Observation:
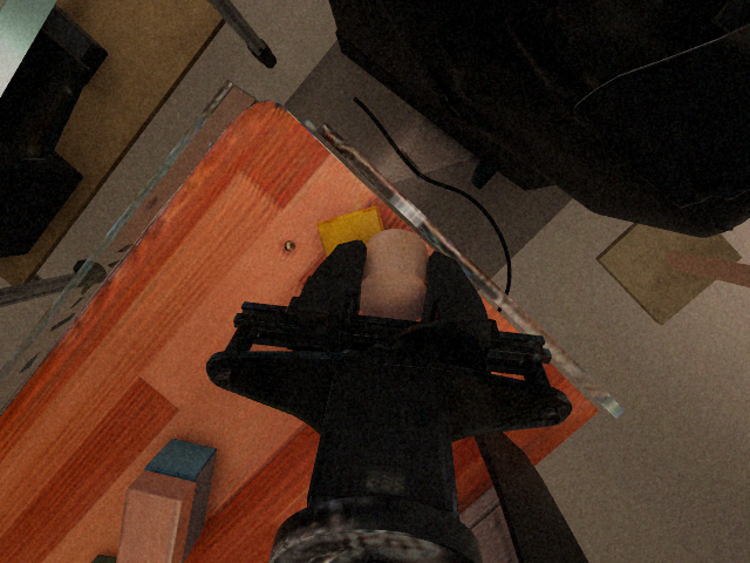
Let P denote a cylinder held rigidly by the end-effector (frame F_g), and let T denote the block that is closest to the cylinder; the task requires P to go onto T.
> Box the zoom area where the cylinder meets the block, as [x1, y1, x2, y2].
[220, 110, 520, 410]
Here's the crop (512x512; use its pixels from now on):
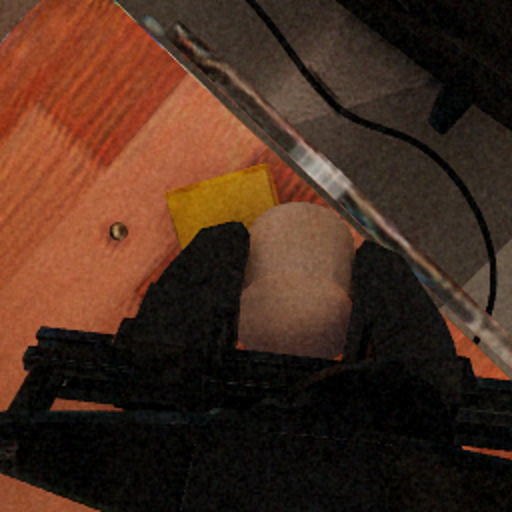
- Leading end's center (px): (299, 249)
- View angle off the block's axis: 8°
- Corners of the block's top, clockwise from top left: (162, 192), (265, 163), (292, 261), (191, 288)
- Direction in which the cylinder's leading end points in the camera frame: [0.08, -0.60, 0.80]

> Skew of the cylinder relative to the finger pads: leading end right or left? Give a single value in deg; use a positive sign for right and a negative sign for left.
0
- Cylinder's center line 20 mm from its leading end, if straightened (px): (299, 260)

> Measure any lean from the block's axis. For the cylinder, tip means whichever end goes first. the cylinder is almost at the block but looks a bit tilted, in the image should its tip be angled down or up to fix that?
its tip should be angled down.

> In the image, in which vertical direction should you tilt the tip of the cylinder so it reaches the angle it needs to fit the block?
Down

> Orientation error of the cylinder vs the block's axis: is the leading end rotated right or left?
Right

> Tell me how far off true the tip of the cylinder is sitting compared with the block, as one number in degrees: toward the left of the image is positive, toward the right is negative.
-2°
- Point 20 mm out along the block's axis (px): (220, 234)
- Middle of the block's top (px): (227, 227)
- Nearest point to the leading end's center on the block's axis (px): (224, 230)
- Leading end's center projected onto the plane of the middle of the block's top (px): (298, 245)

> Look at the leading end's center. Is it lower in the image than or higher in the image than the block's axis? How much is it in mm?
5.0 mm lower
